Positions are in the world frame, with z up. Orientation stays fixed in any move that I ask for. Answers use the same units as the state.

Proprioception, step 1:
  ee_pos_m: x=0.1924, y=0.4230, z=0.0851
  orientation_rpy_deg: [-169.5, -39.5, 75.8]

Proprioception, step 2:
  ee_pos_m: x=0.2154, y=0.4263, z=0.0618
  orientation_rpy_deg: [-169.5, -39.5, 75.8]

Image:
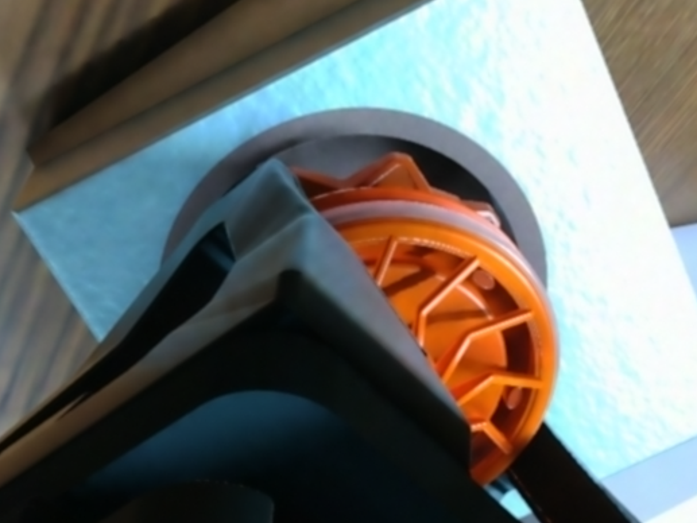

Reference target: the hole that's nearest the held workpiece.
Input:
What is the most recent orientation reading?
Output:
[-169.5, -39.5, 75.8]
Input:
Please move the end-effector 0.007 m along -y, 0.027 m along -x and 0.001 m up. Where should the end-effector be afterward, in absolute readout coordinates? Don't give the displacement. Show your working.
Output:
Now at x=0.2154, y=0.4263, z=0.0618
Move by x=-0.0270, y=-0.0070, z=0.0010
x: 0.2154 - 0.0270 = 0.1884
y: 0.4263 - 0.0070 = 0.4193
z: 0.0618 + 0.0010 = 0.0628
Answer: x=0.1884, y=0.4193, z=0.0628
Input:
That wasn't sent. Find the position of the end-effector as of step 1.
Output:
x=0.1924, y=0.4230, z=0.0851
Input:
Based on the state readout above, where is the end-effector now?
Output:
x=0.2154, y=0.4263, z=0.0618
